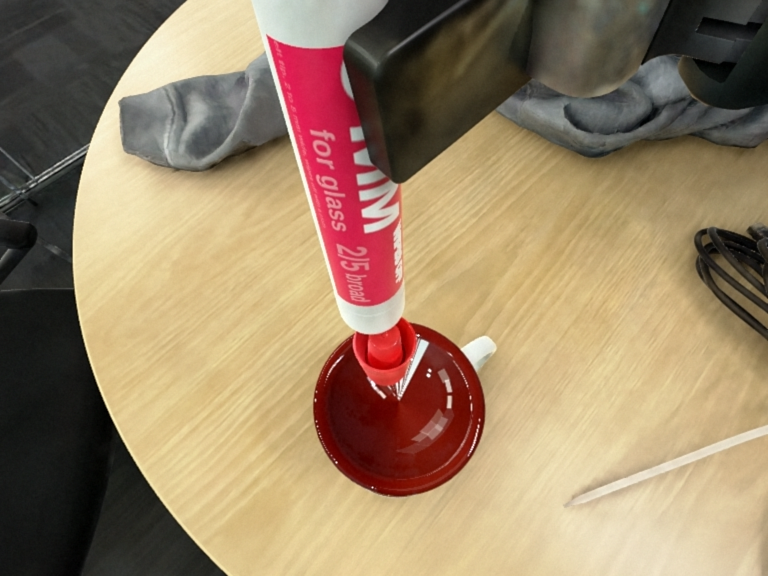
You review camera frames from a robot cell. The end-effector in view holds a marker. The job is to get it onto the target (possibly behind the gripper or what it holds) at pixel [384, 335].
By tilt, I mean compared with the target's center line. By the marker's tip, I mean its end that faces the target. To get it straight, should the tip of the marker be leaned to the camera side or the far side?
Lean it 3° to the far side.
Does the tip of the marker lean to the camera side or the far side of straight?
It leans to the camera side, by 3°.
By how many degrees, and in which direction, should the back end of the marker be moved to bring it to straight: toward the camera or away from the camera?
3°, toward the camera
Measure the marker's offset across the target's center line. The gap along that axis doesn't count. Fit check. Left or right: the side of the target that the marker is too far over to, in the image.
Left
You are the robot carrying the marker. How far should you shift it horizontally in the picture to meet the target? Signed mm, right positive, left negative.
+3 mm
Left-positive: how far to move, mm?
-3 mm
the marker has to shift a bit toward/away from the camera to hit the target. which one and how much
toward, 7 mm
